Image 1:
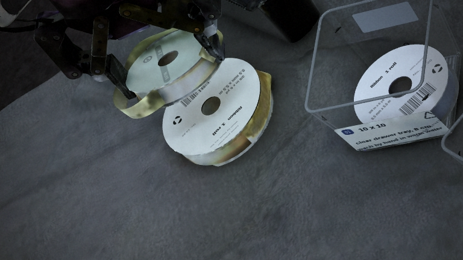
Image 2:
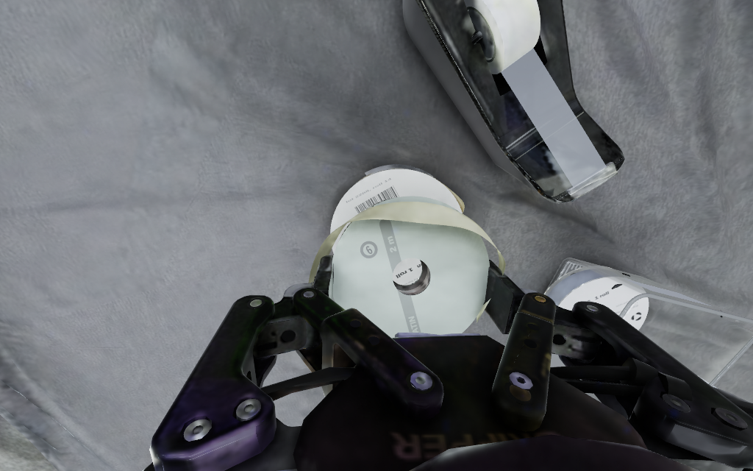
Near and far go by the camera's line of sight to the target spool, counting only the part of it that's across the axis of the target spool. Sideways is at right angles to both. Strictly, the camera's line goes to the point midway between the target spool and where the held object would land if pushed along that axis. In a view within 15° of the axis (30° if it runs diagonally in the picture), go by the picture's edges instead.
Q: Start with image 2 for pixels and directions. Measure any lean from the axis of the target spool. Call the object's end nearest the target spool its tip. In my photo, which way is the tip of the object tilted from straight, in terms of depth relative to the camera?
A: Away from the camera
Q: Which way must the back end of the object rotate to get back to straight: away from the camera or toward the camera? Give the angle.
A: Away from the camera, 14.5°
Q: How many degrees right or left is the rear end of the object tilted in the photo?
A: 5.7° right.
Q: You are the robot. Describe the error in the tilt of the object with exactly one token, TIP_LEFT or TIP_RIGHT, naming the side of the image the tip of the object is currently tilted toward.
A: TIP_LEFT
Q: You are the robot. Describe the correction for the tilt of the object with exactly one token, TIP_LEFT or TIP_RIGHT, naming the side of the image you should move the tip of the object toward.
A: TIP_RIGHT
